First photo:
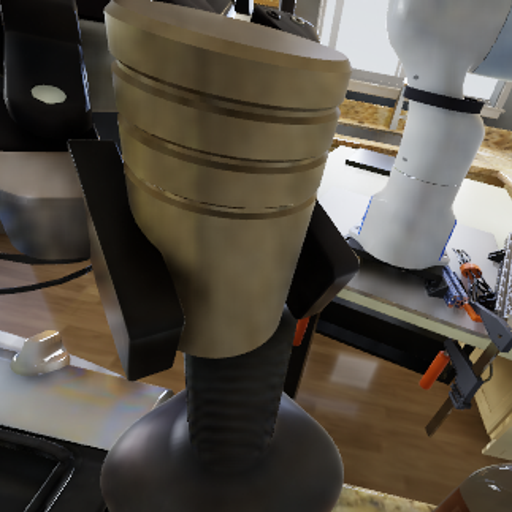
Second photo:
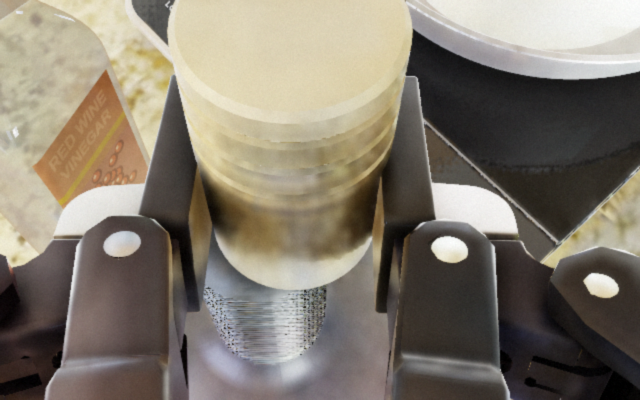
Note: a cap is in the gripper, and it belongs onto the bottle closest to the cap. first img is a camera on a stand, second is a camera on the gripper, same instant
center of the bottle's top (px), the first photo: (241, 306)
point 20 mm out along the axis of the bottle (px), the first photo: (247, 236)
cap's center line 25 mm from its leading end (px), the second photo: (292, 138)
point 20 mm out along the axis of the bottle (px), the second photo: (249, 181)

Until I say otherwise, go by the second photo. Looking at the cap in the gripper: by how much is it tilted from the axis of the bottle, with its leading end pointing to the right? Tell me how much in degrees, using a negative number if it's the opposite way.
-1
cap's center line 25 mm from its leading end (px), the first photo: (224, 207)
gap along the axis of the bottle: 0.0041 m
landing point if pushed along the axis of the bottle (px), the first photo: (216, 317)
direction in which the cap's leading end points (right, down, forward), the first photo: [-0.21, 0.74, 0.64]
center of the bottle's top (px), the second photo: (256, 227)
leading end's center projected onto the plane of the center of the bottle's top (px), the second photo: (294, 224)

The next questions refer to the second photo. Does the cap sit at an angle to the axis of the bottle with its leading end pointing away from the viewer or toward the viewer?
toward

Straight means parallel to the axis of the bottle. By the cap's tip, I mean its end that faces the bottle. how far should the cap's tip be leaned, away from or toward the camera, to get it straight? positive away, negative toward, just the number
+6°
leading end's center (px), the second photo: (294, 215)
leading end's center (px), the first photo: (216, 304)

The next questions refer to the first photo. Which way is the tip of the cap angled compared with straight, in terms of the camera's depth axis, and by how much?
Away from the camera, 5°
